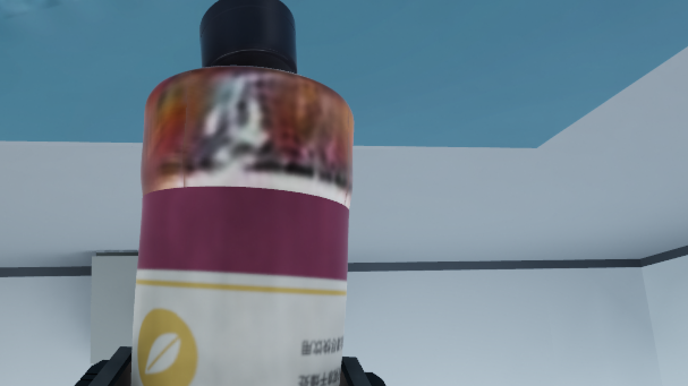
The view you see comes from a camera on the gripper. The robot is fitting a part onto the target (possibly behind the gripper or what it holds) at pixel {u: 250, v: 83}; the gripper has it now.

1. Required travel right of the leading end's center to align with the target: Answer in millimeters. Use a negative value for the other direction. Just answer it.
0.4

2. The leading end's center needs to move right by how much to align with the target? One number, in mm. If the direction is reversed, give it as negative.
0.4

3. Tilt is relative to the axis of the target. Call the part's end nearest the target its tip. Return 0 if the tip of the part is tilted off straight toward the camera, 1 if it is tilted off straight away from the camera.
0

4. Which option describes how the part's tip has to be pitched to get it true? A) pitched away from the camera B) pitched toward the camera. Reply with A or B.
A

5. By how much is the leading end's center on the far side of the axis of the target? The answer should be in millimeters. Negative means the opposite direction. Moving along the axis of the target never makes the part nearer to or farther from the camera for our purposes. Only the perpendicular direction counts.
-3.0

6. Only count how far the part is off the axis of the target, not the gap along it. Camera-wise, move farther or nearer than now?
Farther
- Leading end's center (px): [249, 106]
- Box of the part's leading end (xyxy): [152, 59, 344, 138]
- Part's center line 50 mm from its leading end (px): [240, 269]
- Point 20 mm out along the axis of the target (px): [252, 141]
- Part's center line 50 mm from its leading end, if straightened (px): [256, 264]
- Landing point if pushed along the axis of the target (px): [248, 77]
